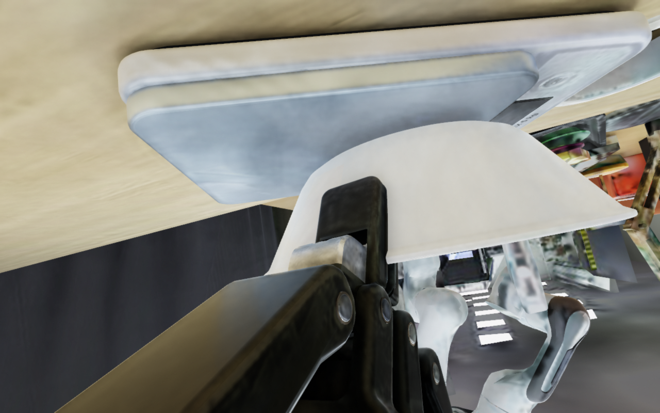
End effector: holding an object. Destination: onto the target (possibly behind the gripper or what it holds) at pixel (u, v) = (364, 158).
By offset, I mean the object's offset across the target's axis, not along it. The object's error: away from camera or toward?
Toward the camera.

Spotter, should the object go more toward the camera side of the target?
No

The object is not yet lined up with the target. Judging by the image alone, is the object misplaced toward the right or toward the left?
Toward the right

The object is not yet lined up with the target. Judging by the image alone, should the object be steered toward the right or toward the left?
Toward the left

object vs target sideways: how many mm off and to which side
20.6 mm, right
